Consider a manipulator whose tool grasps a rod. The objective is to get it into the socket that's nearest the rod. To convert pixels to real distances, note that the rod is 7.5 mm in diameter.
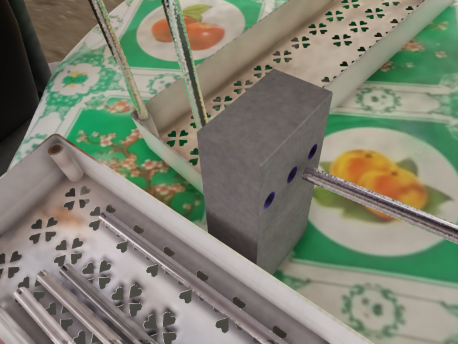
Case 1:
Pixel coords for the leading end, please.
(305, 172)

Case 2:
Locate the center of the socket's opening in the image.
(292, 174)

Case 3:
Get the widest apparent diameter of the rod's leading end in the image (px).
15

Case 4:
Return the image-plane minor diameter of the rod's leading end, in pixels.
4

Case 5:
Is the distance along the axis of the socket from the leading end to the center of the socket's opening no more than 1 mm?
no

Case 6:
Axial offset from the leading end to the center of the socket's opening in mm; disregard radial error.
4.8 mm

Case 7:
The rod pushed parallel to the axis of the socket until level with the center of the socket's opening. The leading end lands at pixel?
(297, 168)

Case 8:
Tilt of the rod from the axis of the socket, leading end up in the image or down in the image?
down

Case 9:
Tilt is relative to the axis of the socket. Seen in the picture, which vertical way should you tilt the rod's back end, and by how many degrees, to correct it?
Down, 5°

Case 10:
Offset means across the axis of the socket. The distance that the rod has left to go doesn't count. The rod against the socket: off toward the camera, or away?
away

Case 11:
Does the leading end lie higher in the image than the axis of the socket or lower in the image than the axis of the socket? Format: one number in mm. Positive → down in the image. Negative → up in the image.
-4.1

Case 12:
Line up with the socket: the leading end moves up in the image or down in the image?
down
